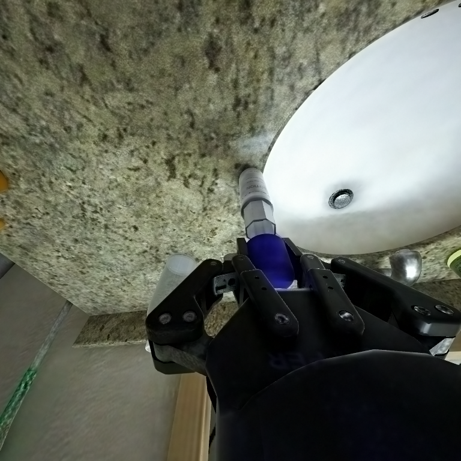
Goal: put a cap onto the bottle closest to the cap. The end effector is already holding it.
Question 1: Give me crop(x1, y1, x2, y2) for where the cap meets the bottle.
crop(210, 200, 310, 300)
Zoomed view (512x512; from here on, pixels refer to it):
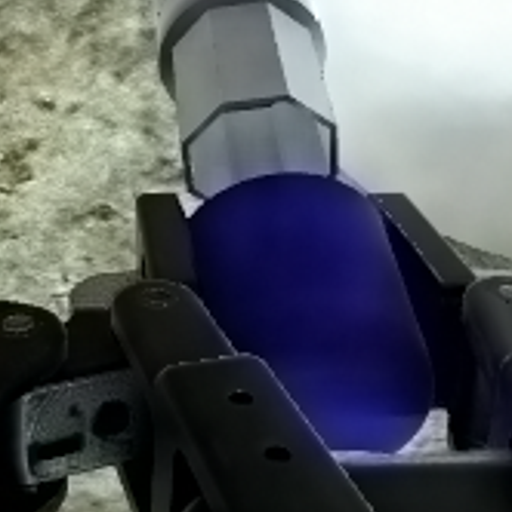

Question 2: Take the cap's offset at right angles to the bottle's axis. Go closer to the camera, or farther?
Closer.

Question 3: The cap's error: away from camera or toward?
Away from the camera.

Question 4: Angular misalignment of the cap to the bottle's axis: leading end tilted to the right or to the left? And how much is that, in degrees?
Left, 1 deg
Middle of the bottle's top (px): [260, 160]
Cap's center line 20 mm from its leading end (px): [299, 343]
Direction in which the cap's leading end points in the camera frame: [-0.01, -0.62, 0.78]
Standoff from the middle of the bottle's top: 19.5 mm
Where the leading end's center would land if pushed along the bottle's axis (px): [264, 179]
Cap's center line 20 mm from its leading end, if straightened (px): [296, 344]
